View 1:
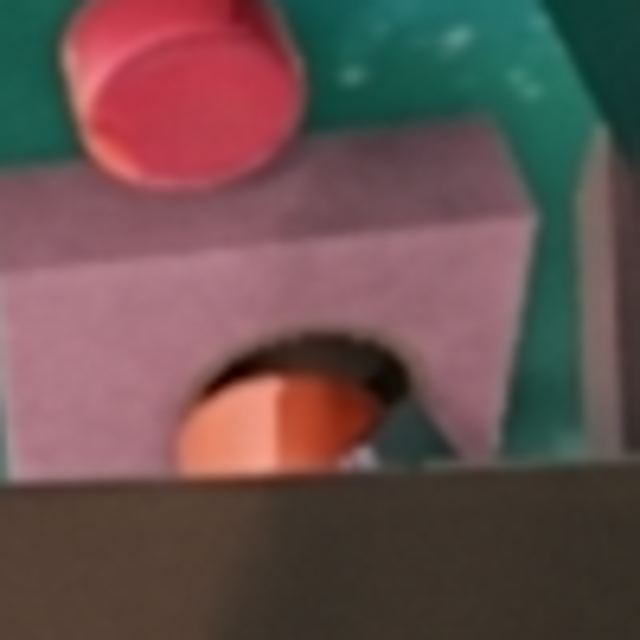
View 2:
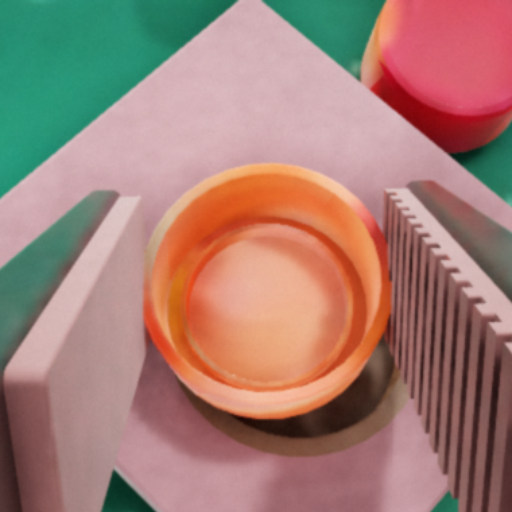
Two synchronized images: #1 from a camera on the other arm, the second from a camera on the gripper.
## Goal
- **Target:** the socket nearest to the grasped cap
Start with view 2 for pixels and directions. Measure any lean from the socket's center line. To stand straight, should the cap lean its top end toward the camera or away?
away
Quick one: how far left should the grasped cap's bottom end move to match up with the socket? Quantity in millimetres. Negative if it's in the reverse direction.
-4.9
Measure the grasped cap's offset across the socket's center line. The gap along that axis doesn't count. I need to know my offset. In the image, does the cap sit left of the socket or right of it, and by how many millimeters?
Left of it, 4.9 mm
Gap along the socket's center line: 2.9 mm
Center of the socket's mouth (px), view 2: [297, 324]
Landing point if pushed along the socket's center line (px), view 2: [265, 317]
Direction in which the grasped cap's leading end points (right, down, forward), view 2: [0.00, 0.30, 0.95]
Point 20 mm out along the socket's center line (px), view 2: [315, 275]
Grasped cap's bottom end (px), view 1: [282, 429]
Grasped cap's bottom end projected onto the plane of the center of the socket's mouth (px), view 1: [277, 412]
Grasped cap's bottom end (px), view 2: [266, 311]
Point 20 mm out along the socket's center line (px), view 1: [340, 523]
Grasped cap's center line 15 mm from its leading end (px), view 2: [269, 274]
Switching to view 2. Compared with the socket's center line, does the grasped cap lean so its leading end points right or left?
Right
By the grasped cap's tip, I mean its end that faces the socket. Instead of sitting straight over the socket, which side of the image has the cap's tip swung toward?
Right
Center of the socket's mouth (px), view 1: [304, 400]
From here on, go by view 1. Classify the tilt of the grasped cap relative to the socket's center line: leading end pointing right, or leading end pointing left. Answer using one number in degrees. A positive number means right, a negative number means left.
2
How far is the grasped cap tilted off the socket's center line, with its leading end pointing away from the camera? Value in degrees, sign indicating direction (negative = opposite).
-2
